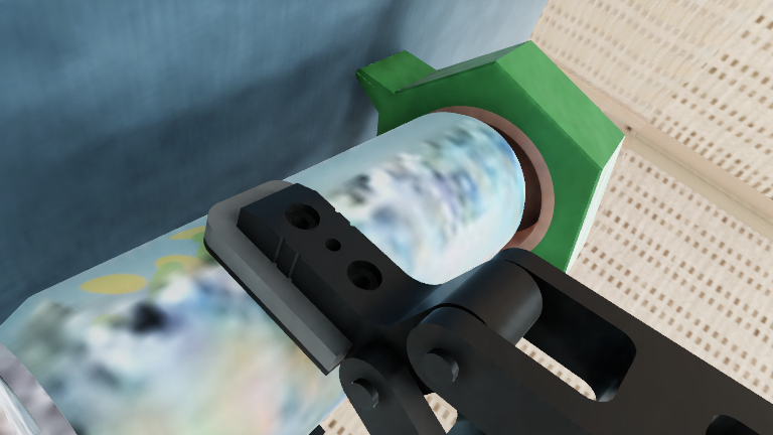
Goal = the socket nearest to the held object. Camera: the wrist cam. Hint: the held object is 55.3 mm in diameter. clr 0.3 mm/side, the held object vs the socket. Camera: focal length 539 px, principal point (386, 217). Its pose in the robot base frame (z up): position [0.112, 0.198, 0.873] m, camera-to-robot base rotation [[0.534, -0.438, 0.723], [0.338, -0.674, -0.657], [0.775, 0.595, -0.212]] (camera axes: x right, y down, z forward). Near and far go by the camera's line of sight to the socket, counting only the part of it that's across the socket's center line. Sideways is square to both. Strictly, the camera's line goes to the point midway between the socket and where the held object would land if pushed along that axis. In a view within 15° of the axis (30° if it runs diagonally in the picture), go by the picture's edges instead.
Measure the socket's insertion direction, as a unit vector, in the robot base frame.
[1.00, 0.00, 0.00]

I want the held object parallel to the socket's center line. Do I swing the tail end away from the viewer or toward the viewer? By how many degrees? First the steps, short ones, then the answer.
Leading end at (460, 181)
50 mm back along its center line: (378, 237)
If it were straight, that would be at (388, 246)
The difference has a component of 1.6 px away from the viewer
At about 2.33 px/mm, that's 1.6 / 2.33 = 0.7 mm
Its tail end leans asin(0.7 / 50) = 1° that way, so its leading end points toward the viewer
Final answer: toward, 1 degree

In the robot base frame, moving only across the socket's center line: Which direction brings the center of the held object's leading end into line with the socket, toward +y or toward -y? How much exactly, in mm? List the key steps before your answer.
Move toward the bottom of the picture ≈ 4.2 mm, along [0.00, -0.23, 0.97]
Move away from the viewer ≈ 3.3 mm, along [0.00, -0.97, -0.23]
y: 4.2 × -0.23 + 3.3 × -0.97 = -4.2 mm
Final answer: -y, 4.2 mm

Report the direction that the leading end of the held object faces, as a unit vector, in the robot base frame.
[1.00, -0.01, 0.08]

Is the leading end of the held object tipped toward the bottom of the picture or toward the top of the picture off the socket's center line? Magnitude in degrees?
down, 5 degrees

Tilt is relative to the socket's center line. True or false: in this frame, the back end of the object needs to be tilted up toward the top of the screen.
False

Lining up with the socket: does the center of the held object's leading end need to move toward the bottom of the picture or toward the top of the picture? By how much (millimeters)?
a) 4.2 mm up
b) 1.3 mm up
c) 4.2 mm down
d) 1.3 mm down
c

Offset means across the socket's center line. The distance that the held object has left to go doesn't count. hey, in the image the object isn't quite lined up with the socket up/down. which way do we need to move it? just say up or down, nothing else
down

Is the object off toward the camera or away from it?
toward
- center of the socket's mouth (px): (468, 189)
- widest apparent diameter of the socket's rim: 149 px
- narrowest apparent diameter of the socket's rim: 123 px
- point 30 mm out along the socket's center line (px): (430, 225)
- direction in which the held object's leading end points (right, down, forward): [0.59, -0.38, 0.71]
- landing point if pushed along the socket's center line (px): (466, 176)
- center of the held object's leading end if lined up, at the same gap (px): (463, 194)
